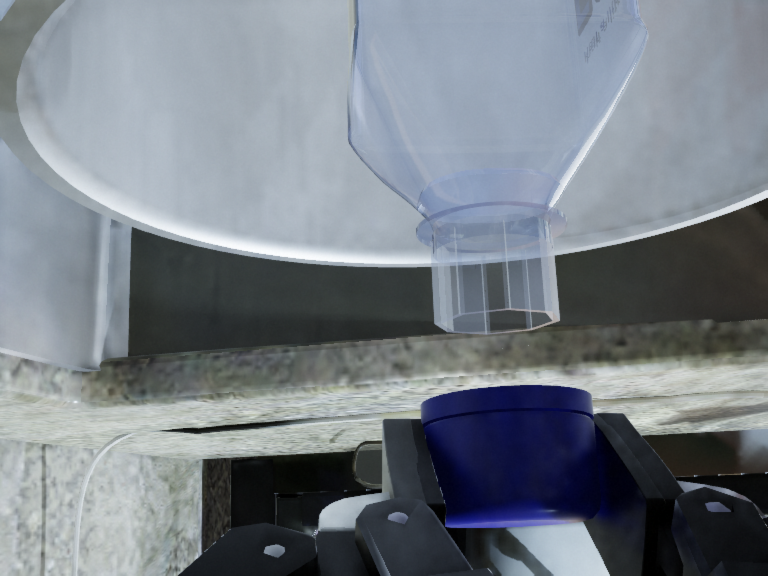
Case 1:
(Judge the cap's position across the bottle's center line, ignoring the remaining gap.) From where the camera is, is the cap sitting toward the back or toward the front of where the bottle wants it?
front
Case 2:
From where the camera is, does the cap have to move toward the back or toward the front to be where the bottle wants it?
back
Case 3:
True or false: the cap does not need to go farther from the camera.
False
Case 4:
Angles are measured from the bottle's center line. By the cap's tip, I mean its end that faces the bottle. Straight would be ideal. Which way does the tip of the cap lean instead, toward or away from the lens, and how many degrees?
Away from the lens, 3°
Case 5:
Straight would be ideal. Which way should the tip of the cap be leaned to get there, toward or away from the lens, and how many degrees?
Toward the lens, 3°
